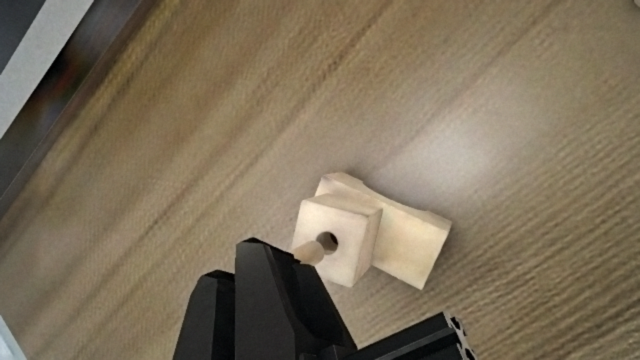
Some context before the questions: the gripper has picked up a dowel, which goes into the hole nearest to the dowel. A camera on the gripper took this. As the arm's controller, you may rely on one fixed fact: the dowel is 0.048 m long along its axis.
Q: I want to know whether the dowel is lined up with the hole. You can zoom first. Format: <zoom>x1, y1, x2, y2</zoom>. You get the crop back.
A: <zoom>270, 200, 370, 300</zoom>
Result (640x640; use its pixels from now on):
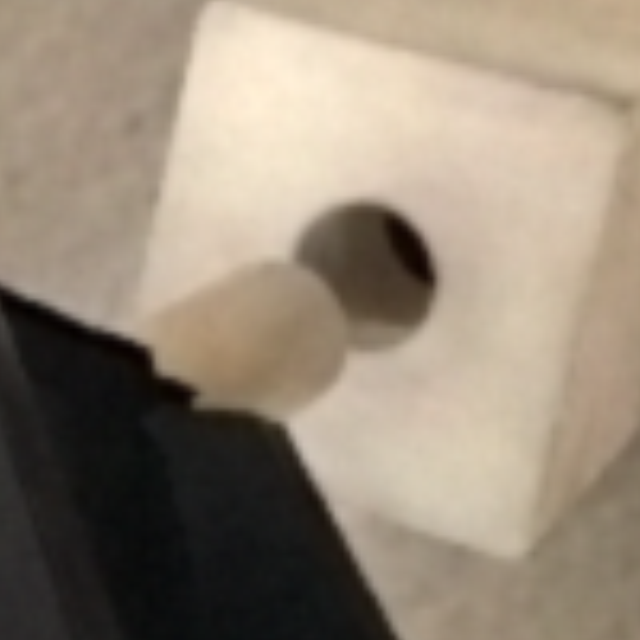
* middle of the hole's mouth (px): (361, 278)
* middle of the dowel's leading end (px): (279, 332)
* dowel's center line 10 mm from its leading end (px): (214, 372)
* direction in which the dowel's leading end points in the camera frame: [0.36, -0.07, 0.93]
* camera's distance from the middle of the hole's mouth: 17.2 cm
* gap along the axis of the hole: 8.4 mm
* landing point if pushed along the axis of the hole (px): (327, 302)
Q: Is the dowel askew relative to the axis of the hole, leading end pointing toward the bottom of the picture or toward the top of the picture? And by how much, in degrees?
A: 0°
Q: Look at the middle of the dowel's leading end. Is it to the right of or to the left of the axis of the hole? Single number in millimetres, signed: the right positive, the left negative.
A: -2.3
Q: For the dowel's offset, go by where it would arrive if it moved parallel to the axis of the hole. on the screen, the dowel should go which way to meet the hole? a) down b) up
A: b
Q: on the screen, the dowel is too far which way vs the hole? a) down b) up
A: a
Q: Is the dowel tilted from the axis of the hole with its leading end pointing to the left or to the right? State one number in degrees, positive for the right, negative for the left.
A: 0
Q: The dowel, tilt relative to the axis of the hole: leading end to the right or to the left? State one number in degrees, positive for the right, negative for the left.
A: 0
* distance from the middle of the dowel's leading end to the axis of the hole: 2.9 mm
